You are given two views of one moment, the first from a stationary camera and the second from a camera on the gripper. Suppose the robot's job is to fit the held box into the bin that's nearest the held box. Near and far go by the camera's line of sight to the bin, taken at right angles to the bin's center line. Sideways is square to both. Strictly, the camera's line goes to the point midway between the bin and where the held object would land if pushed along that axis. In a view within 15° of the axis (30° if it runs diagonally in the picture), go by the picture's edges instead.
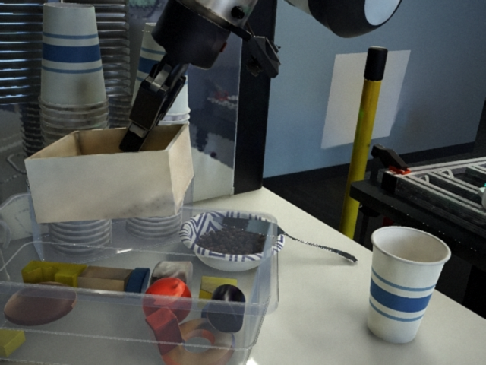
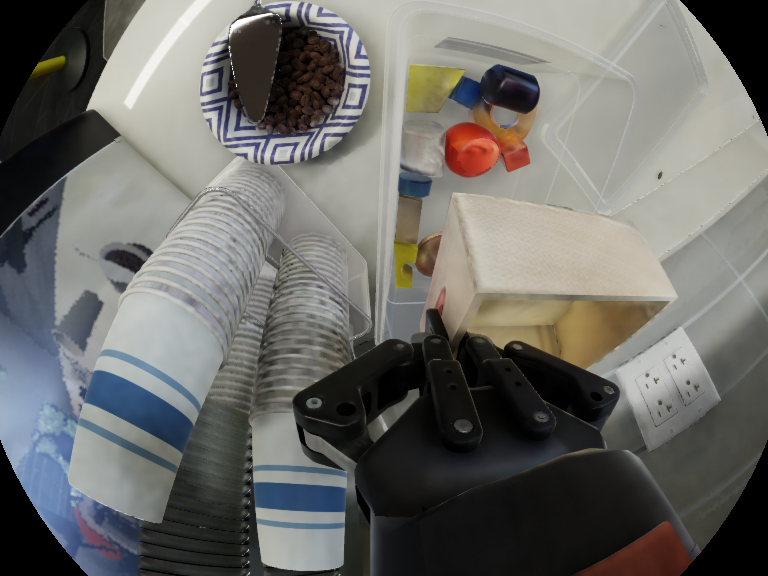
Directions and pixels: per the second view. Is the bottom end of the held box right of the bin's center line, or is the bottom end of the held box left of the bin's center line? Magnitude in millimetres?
Left, 2.0 mm
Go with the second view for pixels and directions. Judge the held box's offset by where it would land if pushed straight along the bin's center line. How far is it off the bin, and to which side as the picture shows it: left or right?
2.0 mm to the left
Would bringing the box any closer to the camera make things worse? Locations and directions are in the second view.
Yes
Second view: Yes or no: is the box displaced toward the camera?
Yes
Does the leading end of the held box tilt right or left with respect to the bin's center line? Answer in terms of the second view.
Right
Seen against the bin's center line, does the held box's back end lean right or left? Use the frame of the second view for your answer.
Left
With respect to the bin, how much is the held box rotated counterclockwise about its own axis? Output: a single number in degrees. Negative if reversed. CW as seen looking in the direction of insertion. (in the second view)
+1
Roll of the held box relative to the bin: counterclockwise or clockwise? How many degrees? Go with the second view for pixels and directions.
Counterclockwise, 1°
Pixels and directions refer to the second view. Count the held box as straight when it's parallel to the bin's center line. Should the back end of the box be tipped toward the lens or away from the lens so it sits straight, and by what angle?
Toward the lens, 3°
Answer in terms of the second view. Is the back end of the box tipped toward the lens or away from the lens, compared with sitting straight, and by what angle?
Away from the lens, 3°
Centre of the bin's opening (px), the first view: (124, 240)
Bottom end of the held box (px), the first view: (123, 196)
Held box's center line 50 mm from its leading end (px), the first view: (117, 149)
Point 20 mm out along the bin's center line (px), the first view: (123, 223)
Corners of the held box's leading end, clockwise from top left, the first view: (36, 223), (82, 181), (193, 174), (176, 215)
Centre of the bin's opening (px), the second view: (500, 236)
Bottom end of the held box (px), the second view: (522, 278)
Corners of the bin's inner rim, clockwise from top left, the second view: (403, 9), (637, 87), (522, 337), (381, 348)
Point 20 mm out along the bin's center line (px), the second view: (509, 251)
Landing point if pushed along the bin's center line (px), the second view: (497, 236)
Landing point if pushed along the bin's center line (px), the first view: (124, 238)
